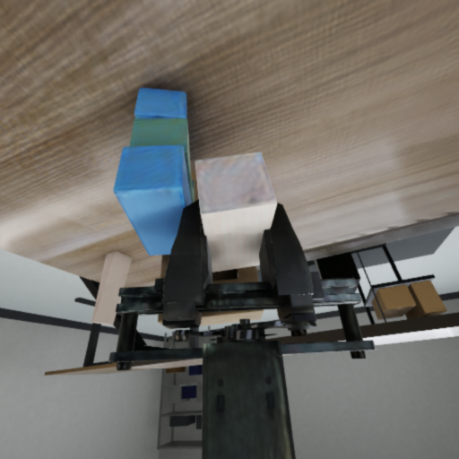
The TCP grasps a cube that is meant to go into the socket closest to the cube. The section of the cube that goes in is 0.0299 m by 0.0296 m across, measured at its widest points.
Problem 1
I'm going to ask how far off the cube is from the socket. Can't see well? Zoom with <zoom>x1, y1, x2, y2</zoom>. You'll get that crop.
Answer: <zoom>160, 160, 330, 330</zoom>
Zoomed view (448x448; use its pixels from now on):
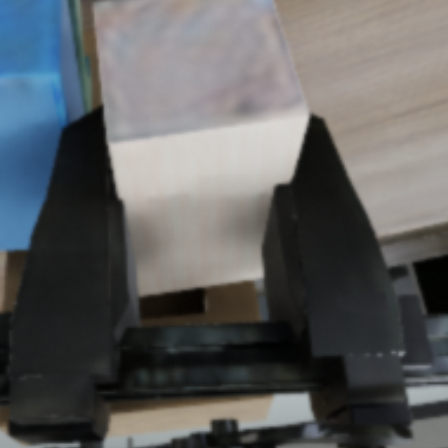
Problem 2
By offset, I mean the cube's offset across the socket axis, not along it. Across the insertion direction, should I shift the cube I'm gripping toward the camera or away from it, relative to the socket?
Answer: I should shift it away from the camera.
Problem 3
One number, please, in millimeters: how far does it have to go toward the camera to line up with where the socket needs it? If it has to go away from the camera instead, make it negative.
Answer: -4.1 mm
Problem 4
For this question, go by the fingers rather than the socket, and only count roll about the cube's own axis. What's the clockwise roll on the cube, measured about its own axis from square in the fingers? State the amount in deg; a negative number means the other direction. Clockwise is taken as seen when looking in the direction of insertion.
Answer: -6
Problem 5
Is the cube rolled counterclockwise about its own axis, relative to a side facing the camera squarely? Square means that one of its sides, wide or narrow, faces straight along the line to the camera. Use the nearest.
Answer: yes
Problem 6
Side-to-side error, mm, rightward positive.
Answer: 14.7 mm
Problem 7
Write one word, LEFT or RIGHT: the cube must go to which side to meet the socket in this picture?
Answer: LEFT
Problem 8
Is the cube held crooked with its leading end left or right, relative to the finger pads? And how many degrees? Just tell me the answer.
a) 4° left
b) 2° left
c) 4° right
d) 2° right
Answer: d
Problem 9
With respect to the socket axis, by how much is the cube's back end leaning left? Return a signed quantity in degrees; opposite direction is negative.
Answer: 0
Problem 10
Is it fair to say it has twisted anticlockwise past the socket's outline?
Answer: Yes
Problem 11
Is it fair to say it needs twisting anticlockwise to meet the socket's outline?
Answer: No
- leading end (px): (192,230)
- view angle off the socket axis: 26°
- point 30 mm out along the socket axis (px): (123,201)
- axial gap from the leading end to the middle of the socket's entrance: 19.1 mm
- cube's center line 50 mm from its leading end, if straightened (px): (183,91)
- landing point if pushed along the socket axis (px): (194,264)
